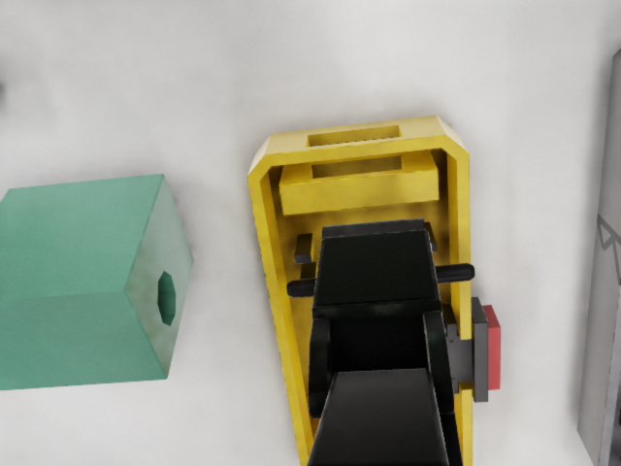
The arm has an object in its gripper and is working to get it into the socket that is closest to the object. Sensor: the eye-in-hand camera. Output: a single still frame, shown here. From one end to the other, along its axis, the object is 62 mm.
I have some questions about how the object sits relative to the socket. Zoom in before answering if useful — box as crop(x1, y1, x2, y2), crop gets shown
crop(80, 200, 310, 430)
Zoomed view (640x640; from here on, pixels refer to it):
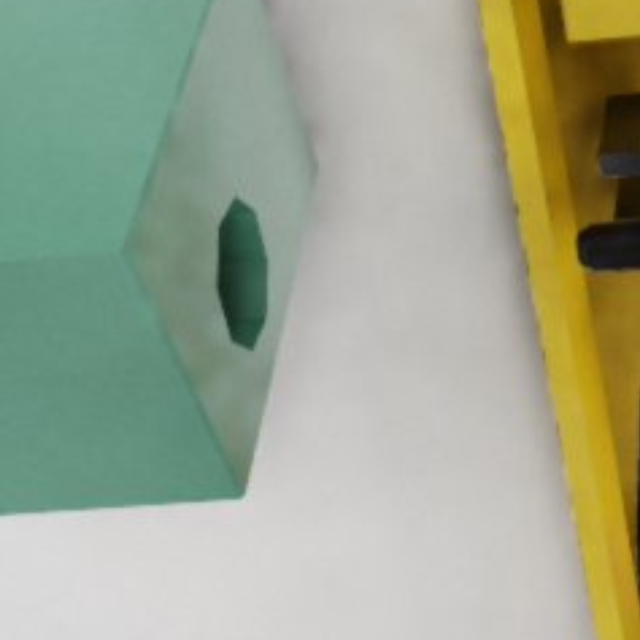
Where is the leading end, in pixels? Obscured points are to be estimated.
(578,249)
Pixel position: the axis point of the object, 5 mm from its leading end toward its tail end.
(619,245)
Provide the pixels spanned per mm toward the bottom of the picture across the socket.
8.2
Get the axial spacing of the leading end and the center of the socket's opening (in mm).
40.9
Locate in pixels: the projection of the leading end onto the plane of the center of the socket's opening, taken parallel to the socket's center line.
(250,275)
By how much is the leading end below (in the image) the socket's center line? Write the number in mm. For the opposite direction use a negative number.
0.3
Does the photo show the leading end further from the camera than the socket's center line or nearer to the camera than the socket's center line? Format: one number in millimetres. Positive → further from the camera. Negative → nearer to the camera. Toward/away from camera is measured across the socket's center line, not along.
2.4
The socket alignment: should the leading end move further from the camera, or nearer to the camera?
nearer
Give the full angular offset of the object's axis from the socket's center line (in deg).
1
